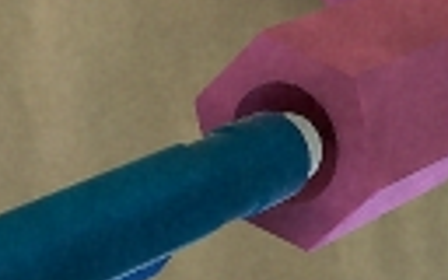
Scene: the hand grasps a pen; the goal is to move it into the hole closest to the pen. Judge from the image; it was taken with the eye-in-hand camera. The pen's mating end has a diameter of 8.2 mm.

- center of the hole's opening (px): (283, 143)
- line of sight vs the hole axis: 35.4°
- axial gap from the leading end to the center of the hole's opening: 2.1 mm
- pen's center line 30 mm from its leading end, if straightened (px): (92, 234)
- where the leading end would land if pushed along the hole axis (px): (307, 140)
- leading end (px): (295, 145)
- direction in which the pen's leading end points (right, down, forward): [0.59, -0.27, 0.76]

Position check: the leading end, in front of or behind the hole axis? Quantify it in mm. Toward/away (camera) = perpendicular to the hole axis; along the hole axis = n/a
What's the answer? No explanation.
in front, 2.6 mm

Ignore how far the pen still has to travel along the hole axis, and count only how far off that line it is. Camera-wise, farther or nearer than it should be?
Nearer
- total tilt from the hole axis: 0.2°
